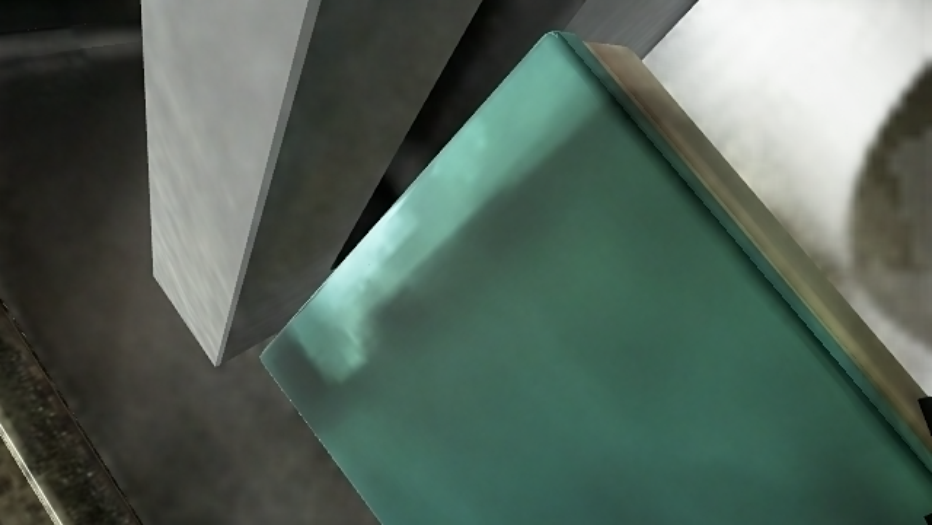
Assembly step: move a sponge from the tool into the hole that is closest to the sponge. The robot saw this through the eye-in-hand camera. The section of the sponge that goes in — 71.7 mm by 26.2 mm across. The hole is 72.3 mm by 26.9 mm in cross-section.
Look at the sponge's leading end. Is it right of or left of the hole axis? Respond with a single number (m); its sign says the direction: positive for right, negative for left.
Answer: -0.010
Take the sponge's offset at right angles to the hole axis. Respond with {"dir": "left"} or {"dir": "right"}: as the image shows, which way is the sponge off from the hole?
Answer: {"dir": "left"}
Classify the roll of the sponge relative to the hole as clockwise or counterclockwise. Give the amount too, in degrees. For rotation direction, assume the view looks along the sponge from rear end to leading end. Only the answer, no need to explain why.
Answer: Clockwise, 14.5°
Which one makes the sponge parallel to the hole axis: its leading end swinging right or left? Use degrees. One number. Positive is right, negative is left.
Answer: 0.9
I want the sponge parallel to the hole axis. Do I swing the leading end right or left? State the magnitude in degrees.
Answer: Right, 0.9°
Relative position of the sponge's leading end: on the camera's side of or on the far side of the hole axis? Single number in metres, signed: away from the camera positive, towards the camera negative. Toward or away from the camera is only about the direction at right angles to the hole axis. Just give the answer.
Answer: -0.015
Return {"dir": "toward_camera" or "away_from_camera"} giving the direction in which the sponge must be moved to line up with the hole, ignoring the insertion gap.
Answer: {"dir": "away_from_camera"}
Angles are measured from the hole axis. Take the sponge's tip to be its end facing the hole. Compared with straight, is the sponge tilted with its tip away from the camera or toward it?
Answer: It's tilted with its tip toward the camera.
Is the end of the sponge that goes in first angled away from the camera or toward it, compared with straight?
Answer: toward
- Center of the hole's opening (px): [437, 154]
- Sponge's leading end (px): [410, 217]
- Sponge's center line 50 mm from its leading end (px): [623, 488]
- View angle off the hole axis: 72.7°
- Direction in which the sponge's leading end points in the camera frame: [-0.62, -0.78, 0.07]
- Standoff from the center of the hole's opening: 0.010 m
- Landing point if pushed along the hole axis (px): [372, 166]
